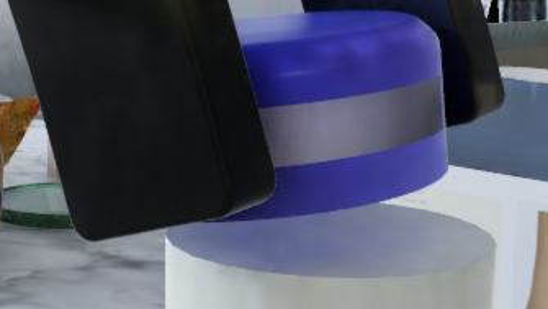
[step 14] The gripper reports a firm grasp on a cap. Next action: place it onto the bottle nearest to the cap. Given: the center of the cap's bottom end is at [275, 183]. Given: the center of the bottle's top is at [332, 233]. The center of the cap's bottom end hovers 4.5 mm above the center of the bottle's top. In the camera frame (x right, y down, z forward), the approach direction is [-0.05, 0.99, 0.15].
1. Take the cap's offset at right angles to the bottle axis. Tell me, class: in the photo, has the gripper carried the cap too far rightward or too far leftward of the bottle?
It has carried it too far leftward.

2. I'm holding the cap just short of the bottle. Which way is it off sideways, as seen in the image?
Left.

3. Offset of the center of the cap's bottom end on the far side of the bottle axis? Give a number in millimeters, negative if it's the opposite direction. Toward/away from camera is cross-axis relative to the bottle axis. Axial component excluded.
4.2

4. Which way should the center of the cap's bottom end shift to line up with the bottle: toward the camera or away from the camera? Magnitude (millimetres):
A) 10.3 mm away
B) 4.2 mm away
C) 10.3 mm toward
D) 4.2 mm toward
D

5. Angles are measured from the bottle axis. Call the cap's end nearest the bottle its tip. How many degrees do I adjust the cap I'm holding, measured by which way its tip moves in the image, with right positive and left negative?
-8°

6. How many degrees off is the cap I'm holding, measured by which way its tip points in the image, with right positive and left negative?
8°

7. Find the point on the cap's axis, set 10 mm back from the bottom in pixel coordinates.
[266, 95]

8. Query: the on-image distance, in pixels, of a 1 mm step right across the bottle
9.2

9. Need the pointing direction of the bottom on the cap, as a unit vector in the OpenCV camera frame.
[0.09, 0.98, 0.16]

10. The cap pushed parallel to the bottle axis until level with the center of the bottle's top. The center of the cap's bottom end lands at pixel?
[273, 222]

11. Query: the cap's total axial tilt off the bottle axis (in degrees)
8

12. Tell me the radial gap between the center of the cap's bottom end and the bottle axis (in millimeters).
7.8
